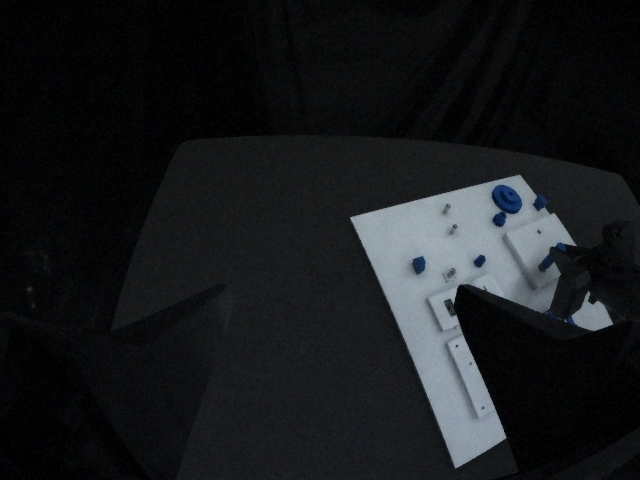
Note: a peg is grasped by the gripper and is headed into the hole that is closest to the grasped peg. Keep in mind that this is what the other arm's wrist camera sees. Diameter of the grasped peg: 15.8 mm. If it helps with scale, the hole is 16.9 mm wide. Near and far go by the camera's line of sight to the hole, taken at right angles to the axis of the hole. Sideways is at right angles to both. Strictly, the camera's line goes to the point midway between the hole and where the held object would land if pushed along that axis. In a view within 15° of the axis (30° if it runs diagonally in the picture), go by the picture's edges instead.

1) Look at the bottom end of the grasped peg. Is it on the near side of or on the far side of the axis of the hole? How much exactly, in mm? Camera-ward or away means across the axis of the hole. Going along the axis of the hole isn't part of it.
Hard to tell from this view: probably between 6.0 mm to the near side and 5.0 mm to the far side. A closer look or another angle would help.
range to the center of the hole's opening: 53.1 cm
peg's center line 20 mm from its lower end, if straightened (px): x=552, y=258
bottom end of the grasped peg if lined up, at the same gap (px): x=546, y=264
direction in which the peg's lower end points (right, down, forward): [0.02, 0.59, 0.81]
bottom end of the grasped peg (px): x=545, y=264
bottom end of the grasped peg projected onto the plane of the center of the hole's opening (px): x=541, y=268
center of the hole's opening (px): x=542, y=267
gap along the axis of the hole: 12.3 mm
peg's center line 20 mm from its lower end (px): x=551, y=257
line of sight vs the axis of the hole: 48 degrees
